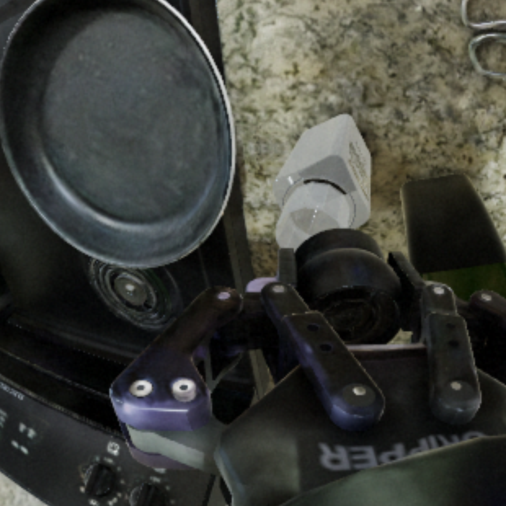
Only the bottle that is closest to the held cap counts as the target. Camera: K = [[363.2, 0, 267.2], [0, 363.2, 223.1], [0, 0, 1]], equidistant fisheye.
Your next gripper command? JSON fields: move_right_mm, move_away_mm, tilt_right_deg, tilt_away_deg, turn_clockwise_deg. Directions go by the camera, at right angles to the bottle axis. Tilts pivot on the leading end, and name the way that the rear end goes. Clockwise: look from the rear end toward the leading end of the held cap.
{"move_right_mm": -17.6, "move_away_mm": 6.0, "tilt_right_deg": -14, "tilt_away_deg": 0, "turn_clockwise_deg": 0}
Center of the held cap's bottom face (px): (336, 267)
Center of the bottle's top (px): (310, 237)
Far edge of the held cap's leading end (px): (327, 301)
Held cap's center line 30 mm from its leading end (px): (346, 311)
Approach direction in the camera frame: [0.26, -0.50, 0.82]
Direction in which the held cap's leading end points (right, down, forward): [0.01, -0.54, 0.84]
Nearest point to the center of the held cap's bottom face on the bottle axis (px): (300, 268)
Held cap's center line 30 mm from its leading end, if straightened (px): (329, 309)
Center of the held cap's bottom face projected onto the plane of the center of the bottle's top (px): (342, 235)
